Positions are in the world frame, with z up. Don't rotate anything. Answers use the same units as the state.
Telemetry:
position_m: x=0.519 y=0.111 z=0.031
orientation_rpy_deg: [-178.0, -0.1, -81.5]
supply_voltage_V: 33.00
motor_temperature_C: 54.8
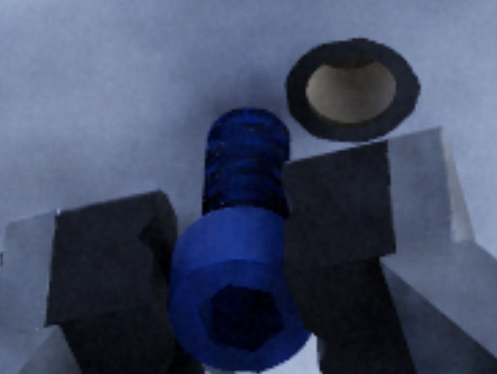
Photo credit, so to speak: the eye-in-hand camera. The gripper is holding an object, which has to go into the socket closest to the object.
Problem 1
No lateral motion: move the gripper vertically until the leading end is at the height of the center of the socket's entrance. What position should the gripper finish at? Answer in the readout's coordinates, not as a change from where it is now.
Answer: x=0.519 y=0.111 z=0.028

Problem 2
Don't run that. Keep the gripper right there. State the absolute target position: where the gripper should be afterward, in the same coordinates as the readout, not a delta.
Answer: x=0.519 y=0.111 z=0.031
